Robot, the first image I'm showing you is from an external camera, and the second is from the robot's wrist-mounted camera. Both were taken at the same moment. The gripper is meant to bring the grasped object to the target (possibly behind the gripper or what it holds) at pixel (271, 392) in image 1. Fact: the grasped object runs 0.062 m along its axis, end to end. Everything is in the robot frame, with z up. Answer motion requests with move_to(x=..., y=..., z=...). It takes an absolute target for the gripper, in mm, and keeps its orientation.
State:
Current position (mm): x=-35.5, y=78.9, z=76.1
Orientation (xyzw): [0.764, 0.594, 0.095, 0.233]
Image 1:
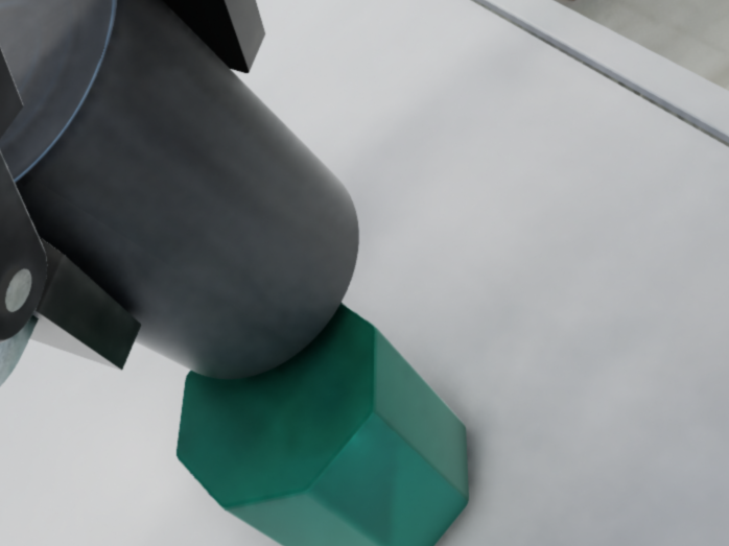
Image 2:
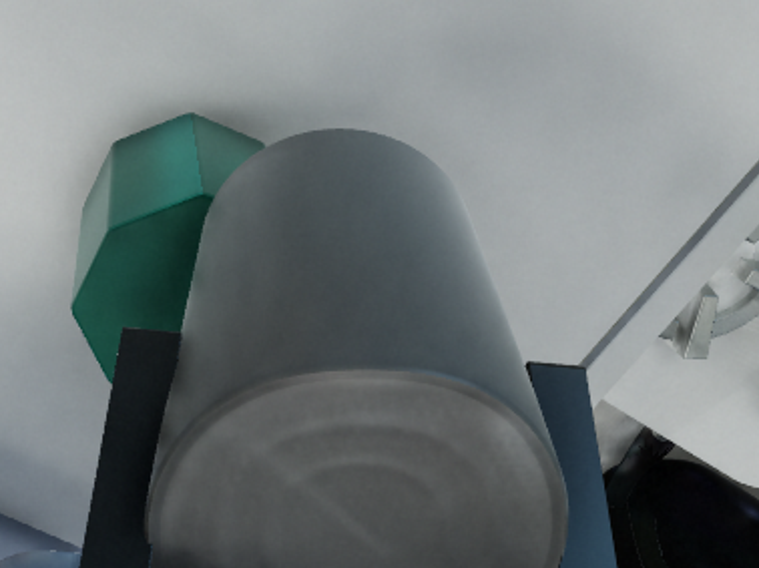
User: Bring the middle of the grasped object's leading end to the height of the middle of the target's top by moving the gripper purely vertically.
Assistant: move_to(x=-35.5, y=78.9, z=72.0)

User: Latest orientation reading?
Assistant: [0.764, 0.594, 0.095, 0.233]
